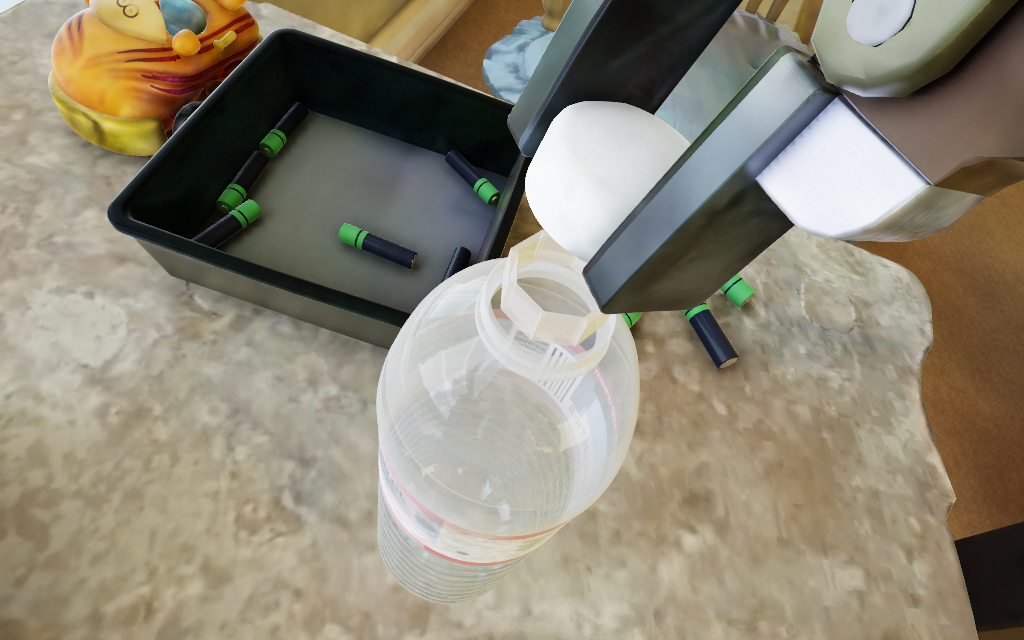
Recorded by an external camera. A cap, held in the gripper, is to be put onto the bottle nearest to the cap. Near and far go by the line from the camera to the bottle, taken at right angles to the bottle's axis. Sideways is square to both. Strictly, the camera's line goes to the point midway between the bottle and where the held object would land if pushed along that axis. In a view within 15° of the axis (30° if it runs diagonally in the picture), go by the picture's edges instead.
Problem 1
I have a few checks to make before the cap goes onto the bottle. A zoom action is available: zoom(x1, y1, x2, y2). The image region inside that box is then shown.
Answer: zoom(380, 70, 720, 410)
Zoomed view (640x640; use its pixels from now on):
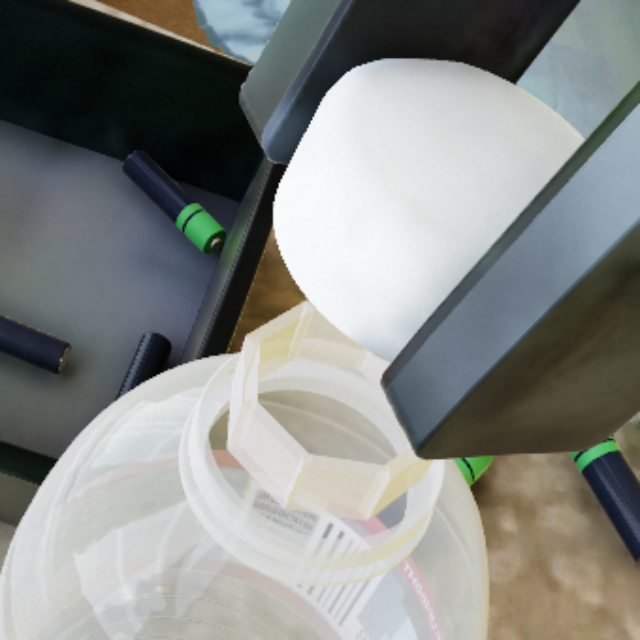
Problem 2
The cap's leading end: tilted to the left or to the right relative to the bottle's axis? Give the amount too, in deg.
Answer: 6.3° left
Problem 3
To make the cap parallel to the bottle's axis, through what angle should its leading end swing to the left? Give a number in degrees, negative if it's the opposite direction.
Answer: -6.3
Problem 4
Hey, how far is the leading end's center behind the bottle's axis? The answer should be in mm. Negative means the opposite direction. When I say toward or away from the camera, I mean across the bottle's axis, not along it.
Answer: 1.0
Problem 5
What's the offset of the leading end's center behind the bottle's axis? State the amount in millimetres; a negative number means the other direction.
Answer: 1.0
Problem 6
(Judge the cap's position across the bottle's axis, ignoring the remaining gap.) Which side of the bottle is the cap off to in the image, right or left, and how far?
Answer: Right, 1.5 mm
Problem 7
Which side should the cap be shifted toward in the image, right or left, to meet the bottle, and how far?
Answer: Left, 1.5 mm
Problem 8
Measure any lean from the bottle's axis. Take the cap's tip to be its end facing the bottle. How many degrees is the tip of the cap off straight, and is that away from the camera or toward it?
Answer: 4.3°, toward the camera
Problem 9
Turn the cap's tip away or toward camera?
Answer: away
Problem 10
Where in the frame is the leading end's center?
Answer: (422, 258)
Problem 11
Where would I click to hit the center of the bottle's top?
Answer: (345, 385)
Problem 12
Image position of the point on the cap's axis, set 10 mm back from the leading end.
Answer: (481, 168)
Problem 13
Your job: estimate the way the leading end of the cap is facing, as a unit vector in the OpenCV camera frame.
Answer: [-0.32, 0.54, 0.78]
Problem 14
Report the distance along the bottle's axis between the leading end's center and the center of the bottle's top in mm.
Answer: 17.6 mm
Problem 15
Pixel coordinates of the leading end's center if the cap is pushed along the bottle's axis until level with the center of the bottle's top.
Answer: (363, 384)
